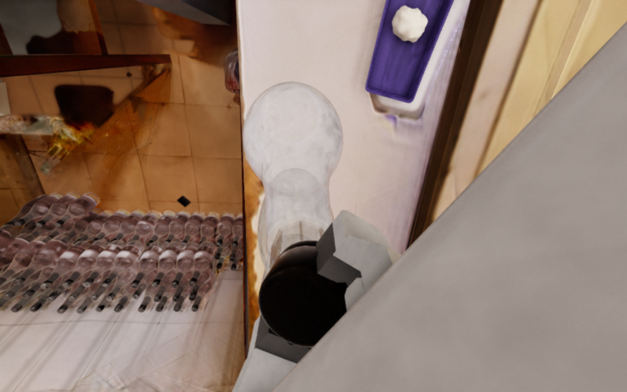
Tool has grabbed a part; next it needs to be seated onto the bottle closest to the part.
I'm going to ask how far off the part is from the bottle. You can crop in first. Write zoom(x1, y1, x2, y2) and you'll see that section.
zoom(250, 210, 390, 350)
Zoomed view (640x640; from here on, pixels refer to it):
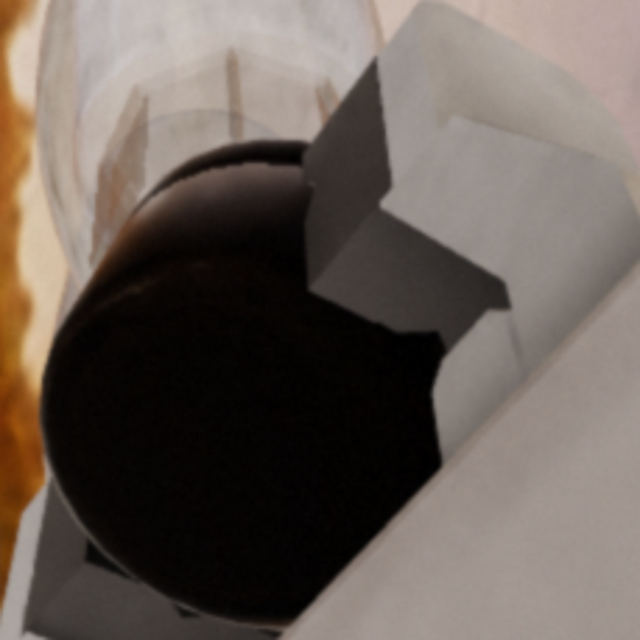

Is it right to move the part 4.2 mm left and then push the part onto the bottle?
No. Tilt the part's rear end 16° right and 11° farther from the camera, pivoting on its leading end. Then make that move, and guide it straight on.
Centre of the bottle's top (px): [239, 260]
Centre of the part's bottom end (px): [295, 309]
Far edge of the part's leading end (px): [298, 467]
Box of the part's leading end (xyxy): [116, 136, 485, 467]
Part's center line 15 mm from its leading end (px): [250, 434]
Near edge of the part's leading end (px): [291, 136]
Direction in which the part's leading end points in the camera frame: [0.21, -0.29, 0.93]
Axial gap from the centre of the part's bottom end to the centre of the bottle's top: 6.5 mm
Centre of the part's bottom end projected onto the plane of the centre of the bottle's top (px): [288, 253]
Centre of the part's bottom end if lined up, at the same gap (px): [243, 316]
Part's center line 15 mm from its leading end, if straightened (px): [312, 465]
